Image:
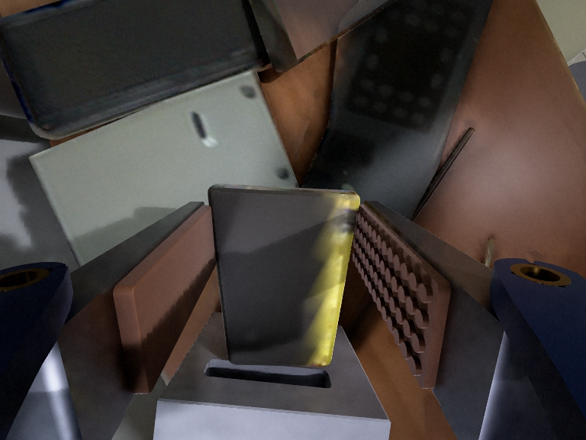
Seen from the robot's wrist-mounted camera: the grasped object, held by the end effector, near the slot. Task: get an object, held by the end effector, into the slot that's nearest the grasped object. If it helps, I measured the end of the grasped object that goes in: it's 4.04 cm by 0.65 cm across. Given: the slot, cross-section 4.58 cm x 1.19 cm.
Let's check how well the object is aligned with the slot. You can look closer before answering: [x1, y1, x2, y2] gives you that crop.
[120, 160, 390, 430]
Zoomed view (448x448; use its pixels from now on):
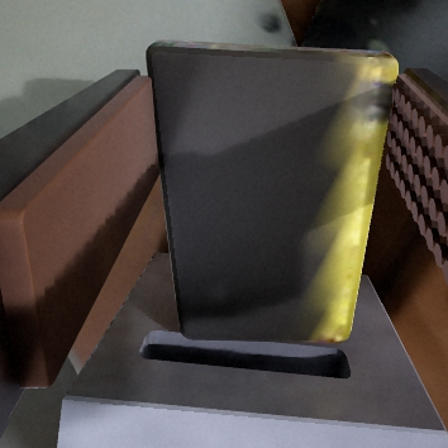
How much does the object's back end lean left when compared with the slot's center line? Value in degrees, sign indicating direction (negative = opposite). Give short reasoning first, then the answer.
Leading end at (265, 335)
50 mm back along its center line: (271, 127)
If it were straight, that would be at (293, 116)
The difference has a component of 19.9 px left
At about 4.76 px/mm, that's 19.9 / 4.76 = 4.2 mm
Its back end leans asin(4.2 / 50) = 5° that way, so its leading end points right
Answer: +5
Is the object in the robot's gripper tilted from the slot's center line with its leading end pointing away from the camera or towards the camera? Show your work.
If it were straight, the object would be seen about 63° from end-on
It's seen about 48° from end-on
Its back end leans 63 - 48 = 15° towards the camera, so its leading end points away from the camera
Answer: away
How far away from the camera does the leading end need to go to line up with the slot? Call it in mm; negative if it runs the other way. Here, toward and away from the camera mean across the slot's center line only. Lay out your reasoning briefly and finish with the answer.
Leading end at (265, 335), slot at (246, 353)
Gap along the axis ≈ 3.2 mm
Pushed straight in, it lands at (263, 349)
Its miss has a component of 6.6 px away from the camera
Scale that way ≈ 2.42 px/mm
Offset = 6.6 / 2.42 = 2.7 mm
Answer: -2.7
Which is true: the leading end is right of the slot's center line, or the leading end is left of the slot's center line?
right
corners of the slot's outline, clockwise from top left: (148, 329), (344, 349), (353, 379), (135, 358)
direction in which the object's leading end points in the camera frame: [-0.04, 0.96, 0.29]
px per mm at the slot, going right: 4.5
